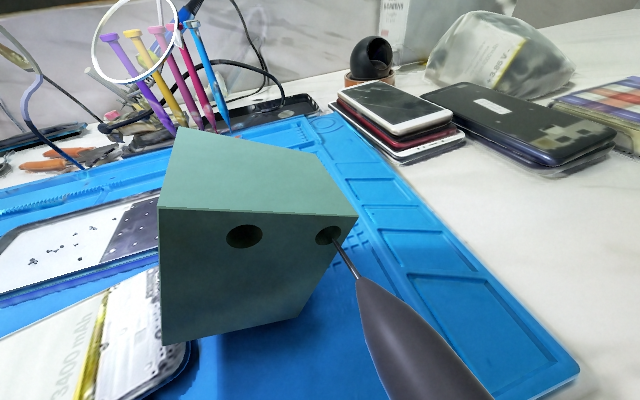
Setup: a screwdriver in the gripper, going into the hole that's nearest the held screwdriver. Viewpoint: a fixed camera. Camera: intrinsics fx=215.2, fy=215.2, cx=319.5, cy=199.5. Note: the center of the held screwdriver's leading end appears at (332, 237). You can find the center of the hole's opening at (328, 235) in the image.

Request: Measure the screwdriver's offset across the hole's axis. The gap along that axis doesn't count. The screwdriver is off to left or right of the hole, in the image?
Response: Right
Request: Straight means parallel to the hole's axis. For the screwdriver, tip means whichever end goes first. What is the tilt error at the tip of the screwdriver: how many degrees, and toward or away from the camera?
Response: 18.6° away from the camera
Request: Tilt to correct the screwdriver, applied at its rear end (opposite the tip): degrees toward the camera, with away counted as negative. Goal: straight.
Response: -18.6°
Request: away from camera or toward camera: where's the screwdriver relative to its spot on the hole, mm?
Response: away from camera, 1.4 mm
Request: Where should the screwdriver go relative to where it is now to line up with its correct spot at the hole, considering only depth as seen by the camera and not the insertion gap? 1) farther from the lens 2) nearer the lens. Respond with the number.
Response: 2
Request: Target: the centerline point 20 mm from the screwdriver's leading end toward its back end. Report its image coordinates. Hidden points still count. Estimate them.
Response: (355, 273)
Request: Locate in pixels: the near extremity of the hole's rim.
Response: (324, 228)
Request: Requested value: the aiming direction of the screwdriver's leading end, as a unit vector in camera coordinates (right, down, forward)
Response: [-0.29, -0.36, 0.89]
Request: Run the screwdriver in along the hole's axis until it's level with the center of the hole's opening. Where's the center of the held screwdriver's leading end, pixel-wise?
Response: (331, 236)
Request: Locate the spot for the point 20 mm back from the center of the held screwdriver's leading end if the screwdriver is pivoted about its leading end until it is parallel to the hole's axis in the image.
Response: (357, 285)
